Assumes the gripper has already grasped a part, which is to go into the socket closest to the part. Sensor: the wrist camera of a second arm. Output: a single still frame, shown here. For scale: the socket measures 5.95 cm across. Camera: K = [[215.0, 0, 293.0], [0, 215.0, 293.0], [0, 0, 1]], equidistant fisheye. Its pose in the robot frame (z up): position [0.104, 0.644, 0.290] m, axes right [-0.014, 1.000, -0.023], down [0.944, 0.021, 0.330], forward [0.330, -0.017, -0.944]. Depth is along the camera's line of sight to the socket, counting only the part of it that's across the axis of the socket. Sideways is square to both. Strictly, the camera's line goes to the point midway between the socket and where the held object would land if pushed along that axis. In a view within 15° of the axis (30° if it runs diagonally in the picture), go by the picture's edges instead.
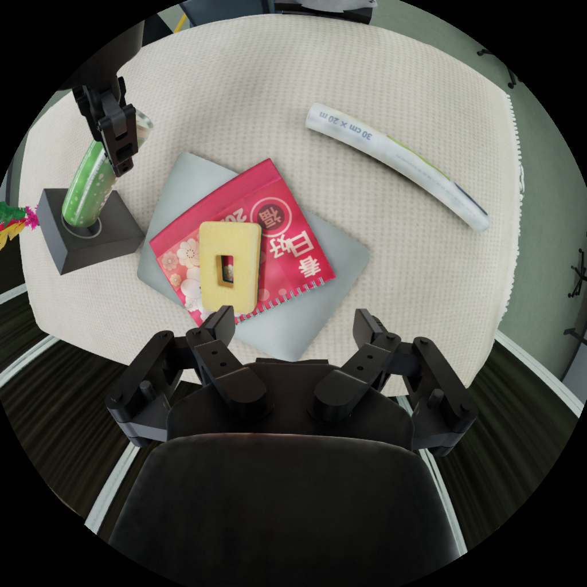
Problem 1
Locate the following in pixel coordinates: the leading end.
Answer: (78, 215)
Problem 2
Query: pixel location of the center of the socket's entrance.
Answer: (81, 220)
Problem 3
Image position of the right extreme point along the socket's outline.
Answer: (99, 229)
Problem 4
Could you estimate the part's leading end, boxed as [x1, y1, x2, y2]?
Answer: [62, 202, 93, 229]
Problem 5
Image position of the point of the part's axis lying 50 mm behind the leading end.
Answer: (92, 184)
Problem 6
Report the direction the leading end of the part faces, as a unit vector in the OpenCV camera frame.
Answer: [-0.79, 0.53, 0.29]
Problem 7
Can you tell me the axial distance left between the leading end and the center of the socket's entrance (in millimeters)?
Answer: 2.3 mm
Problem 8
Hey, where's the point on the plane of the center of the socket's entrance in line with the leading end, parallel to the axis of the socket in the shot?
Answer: (78, 216)
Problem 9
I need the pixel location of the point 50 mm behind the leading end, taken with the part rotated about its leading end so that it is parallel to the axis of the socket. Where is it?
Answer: (94, 183)
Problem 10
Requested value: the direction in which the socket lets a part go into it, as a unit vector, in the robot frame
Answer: [0.63, -0.78, 0.00]
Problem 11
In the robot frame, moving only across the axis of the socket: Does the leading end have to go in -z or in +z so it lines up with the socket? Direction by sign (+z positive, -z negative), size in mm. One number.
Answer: -3.4
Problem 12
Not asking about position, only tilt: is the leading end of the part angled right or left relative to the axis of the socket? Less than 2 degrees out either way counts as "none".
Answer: Right
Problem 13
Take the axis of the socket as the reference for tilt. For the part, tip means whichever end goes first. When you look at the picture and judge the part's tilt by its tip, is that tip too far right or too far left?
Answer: The tip is too far right.
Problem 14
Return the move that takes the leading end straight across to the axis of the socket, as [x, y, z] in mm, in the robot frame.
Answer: [6.1, 5.0, -3.4]
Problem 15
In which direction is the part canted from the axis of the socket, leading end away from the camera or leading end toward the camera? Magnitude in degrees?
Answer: Away, 3.8 degrees
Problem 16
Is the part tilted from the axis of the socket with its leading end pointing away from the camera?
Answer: Yes
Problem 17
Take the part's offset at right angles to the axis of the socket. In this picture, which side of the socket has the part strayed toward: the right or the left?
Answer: It has strayed toward the left.
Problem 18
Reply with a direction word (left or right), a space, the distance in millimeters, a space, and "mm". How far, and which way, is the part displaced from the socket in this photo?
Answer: left 7.8 mm
